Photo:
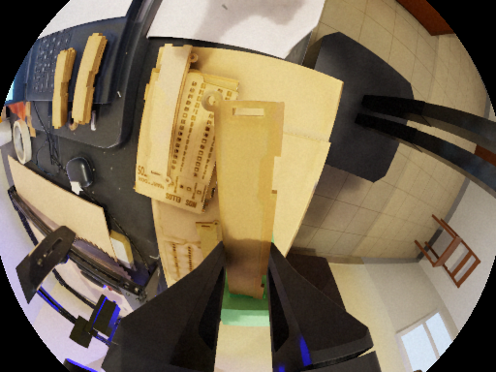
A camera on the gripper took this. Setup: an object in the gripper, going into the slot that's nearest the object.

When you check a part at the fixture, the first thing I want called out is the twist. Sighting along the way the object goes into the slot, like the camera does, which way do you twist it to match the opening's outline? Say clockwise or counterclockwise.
counterclockwise
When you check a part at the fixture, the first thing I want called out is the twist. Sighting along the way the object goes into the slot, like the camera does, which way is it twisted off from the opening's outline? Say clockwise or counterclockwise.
clockwise
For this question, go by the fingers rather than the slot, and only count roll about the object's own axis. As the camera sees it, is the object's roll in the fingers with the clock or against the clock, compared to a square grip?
with the clock
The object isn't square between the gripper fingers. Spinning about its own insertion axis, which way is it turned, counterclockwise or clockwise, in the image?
clockwise
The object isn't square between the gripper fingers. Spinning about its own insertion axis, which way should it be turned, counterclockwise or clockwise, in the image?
counterclockwise
